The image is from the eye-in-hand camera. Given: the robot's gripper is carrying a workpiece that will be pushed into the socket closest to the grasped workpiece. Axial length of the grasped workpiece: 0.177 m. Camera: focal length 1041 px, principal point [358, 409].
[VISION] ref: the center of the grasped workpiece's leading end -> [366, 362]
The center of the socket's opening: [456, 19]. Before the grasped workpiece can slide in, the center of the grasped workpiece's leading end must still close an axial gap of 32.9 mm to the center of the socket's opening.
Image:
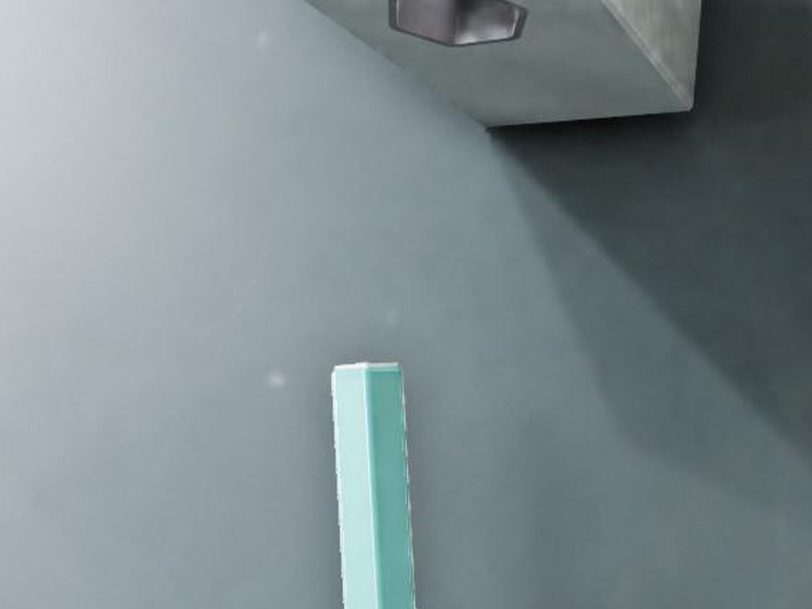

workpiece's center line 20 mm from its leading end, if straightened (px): [348, 570]
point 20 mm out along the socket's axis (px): [438, 230]
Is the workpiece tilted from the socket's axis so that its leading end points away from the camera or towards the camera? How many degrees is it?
towards, 1.5°
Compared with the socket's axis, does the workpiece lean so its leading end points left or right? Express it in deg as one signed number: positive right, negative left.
-8.0
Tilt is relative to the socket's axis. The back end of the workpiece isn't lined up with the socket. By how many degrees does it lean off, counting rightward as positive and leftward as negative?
+8.0°
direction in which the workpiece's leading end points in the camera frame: [-0.05, -1.00, -0.01]
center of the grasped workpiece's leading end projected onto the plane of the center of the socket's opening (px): [395, 23]
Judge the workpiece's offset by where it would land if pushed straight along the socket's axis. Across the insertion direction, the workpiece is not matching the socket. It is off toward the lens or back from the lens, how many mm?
Back from the lens, 2 mm.
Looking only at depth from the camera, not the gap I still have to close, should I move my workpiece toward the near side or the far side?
Toward the near side.
